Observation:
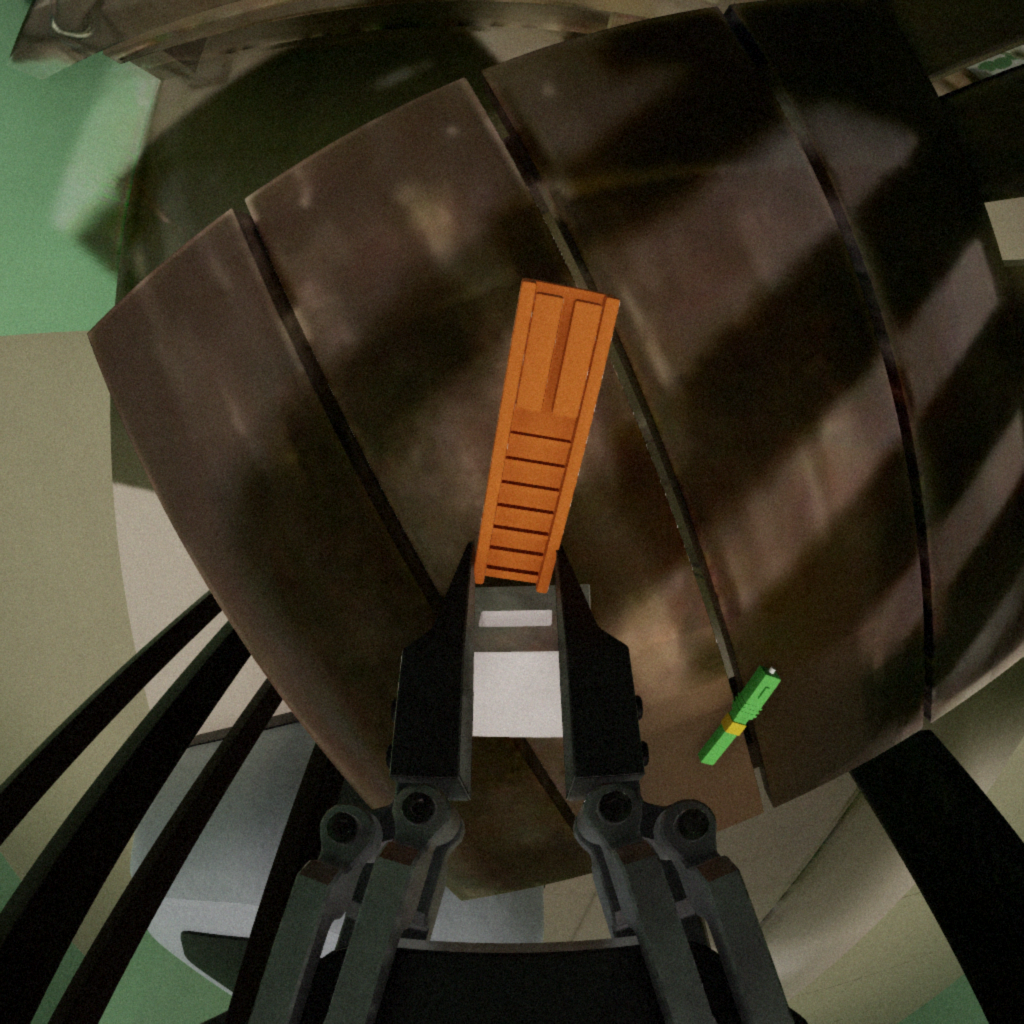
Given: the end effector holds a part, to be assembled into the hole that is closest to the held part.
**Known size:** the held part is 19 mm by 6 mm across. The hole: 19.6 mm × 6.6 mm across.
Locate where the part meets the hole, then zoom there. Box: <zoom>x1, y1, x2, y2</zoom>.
<zoom>240, 280, 680, 720</zoom>
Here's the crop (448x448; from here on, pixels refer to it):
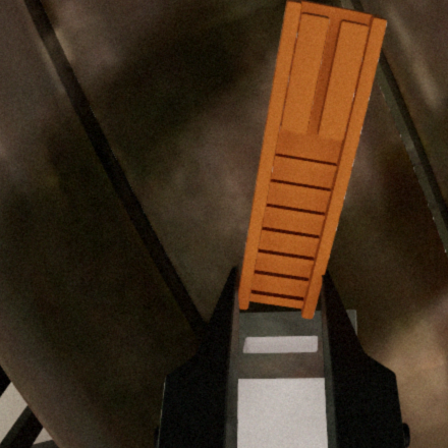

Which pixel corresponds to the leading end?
(274, 307)

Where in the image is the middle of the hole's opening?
(280, 344)

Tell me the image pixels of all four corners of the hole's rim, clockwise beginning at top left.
(245, 337), (318, 335), (317, 352), (242, 353)

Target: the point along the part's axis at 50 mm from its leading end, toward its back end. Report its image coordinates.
(315, 114)

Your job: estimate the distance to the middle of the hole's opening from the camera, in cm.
14.3 cm

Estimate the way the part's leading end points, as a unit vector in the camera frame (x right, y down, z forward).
[-0.16, 0.84, 0.52]

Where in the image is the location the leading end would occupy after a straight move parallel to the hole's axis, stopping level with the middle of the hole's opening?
(280, 349)

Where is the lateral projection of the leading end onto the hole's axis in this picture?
(274, 302)

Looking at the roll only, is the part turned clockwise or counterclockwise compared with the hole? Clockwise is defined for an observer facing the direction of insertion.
counterclockwise

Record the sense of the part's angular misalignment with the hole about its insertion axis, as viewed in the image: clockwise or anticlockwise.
anticlockwise

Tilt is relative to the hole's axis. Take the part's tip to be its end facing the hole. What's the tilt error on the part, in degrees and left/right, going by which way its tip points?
15° left

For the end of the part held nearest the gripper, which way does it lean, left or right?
right

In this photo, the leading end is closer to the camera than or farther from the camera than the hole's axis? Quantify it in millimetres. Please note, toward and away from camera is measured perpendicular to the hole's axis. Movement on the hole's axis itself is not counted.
closer, 2.1 mm

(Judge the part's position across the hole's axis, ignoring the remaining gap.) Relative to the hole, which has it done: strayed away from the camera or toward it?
toward

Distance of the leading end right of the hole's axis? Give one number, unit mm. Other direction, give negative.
-0.2

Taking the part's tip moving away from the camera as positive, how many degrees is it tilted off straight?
5°

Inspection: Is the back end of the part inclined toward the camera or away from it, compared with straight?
The back end is inclined 5° toward the camera.
